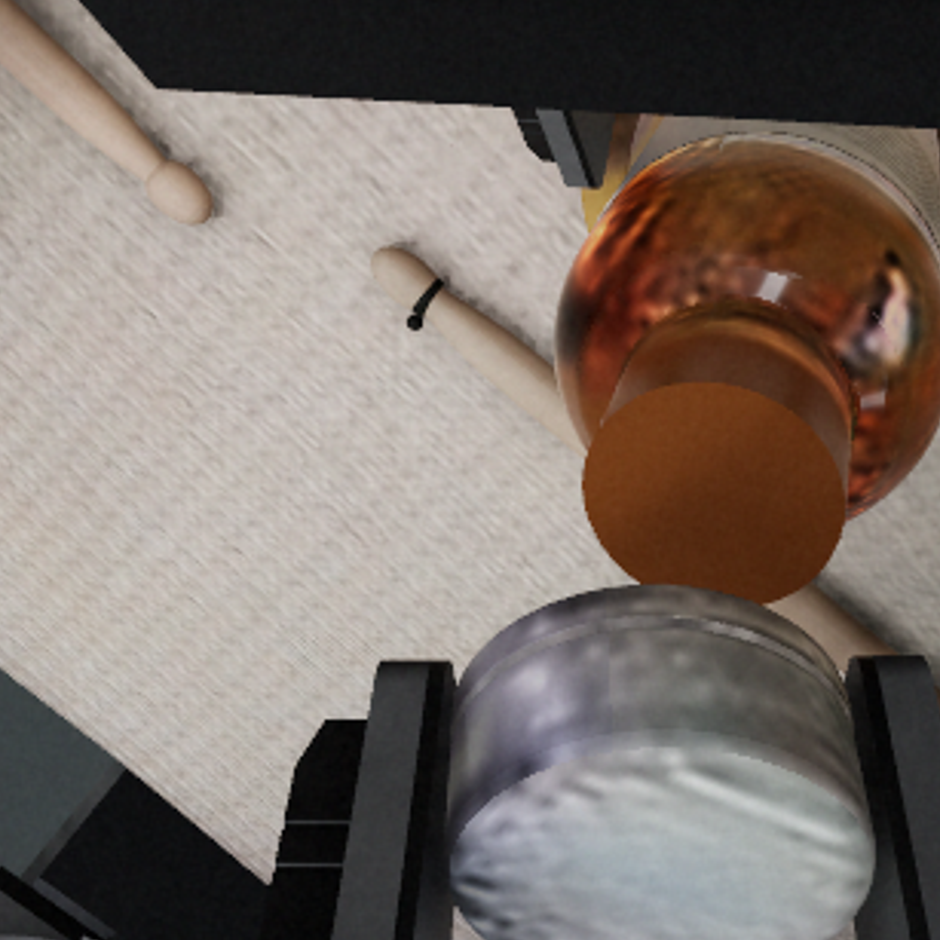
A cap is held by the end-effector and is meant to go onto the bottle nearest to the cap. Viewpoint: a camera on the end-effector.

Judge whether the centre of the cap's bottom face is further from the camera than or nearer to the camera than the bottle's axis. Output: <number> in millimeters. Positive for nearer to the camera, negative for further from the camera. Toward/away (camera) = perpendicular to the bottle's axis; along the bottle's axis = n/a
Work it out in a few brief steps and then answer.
Leading end at (649, 725), bottle at (710, 501)
Gap along the axis ≈ 38.7 mm
Pushed straight on, it lands at (711, 525)
Its miss has a component of 21.7 px further from the camera
Scale that way ≈ 6.5 px/mm
Offset = 21.7 / 6.5 = 3.3 mm
Final answer: -3.3
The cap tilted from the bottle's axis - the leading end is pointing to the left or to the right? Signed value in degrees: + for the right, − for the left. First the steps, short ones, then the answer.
Leading end at (649, 725)
10 mm back along its center line: (652, 806)
If it were straight, that would be at (628, 794)
The difference has a component of 26.4 px to the right
At about 10.4 px/mm, that's 26.4 / 10.4 = 2.5 mm
Its tail end leans asin(2.5 / 10) = 14° that way, so its leading end points to the left
Final answer: -14
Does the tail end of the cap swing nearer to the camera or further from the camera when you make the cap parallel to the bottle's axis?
nearer
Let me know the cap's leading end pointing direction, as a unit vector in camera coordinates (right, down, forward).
[-0.01, -0.62, 0.78]
